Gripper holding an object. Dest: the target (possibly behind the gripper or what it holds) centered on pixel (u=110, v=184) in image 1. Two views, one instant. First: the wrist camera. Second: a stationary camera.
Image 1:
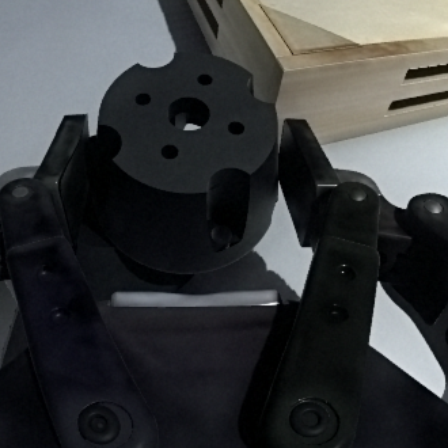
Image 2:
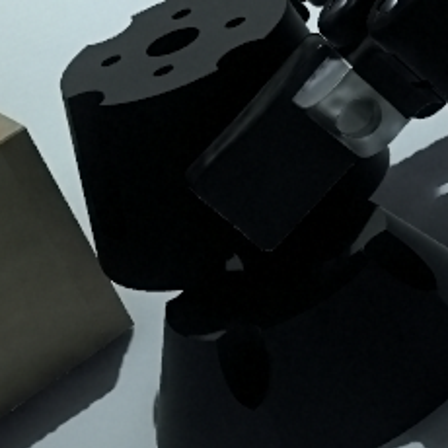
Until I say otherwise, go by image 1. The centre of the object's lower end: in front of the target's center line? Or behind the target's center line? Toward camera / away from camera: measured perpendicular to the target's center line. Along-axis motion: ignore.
in front
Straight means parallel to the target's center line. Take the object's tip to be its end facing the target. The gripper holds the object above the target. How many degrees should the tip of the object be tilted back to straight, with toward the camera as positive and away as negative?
+3°
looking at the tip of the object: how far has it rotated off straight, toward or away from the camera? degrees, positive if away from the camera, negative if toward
+3°
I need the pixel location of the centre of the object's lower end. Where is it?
(185, 184)
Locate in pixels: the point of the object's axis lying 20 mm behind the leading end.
(186, 150)
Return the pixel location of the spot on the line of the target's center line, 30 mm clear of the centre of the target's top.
(97, 128)
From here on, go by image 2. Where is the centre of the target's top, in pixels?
(275, 265)
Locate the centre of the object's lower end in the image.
(244, 204)
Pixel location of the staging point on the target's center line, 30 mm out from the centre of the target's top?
(209, 137)
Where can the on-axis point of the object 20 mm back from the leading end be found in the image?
(206, 118)
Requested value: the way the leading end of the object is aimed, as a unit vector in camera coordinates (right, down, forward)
[0.33, 0.81, 0.50]
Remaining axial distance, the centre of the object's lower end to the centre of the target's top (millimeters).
3 mm
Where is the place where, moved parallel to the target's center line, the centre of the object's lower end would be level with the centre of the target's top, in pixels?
(250, 216)
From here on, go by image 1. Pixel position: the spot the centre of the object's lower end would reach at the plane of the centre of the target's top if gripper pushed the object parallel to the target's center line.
(185, 188)
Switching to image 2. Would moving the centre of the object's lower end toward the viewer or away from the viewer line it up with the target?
toward
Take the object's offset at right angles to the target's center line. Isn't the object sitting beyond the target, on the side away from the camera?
Yes
